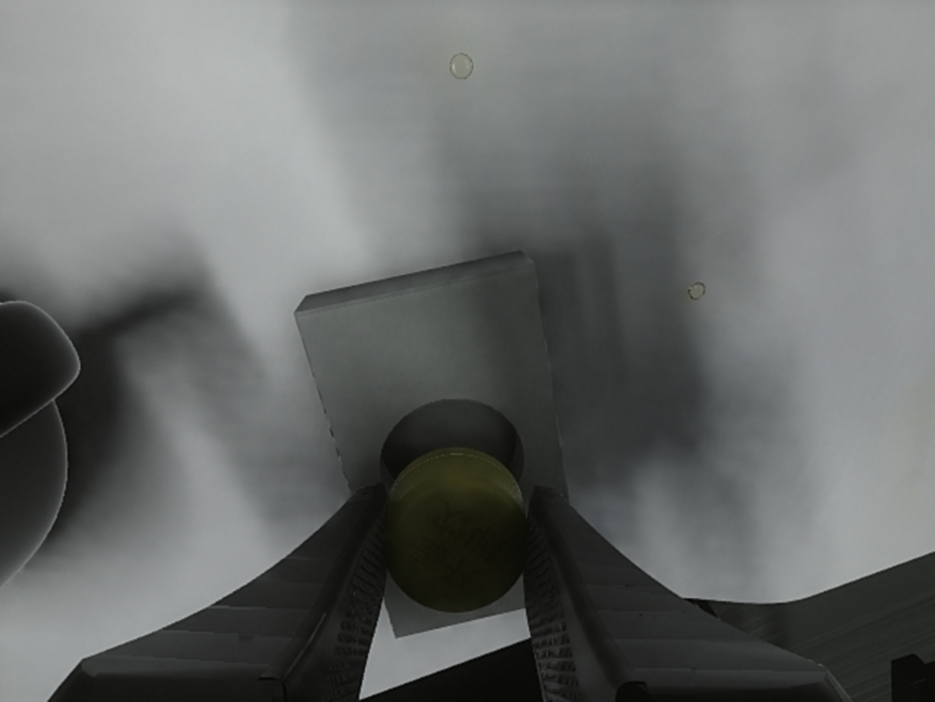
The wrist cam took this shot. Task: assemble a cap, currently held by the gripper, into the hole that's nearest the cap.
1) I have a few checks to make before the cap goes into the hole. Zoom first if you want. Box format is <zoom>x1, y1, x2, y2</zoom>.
<zoom>360, 340, 650, 630</zoom>
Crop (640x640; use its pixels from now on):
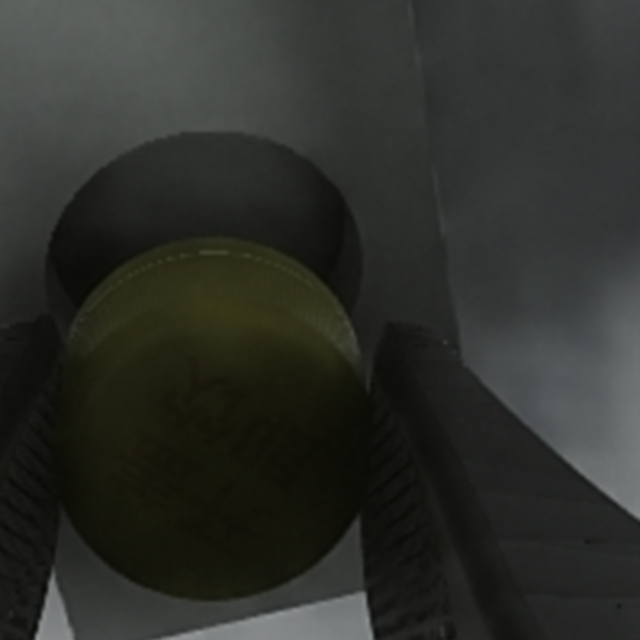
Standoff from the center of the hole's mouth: 6.7 mm
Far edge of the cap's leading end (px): (230, 512)
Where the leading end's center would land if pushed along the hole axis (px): (206, 340)
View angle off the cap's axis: 26 degrees

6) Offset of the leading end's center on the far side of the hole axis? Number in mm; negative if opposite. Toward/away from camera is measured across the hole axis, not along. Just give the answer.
8.0

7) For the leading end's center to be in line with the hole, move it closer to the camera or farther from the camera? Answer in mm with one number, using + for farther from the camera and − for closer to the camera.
-8.0
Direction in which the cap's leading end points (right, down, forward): [-0.04, -0.18, 0.98]

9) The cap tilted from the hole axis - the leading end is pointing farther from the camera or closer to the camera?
Farther

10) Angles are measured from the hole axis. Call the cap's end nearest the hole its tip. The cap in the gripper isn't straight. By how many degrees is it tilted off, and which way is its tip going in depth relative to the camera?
10°, tip away from the camera
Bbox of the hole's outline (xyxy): [44, 130, 362, 409]
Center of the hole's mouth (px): (205, 276)
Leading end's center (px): (211, 377)
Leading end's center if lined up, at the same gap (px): (211, 310)
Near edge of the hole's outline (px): (184, 132)
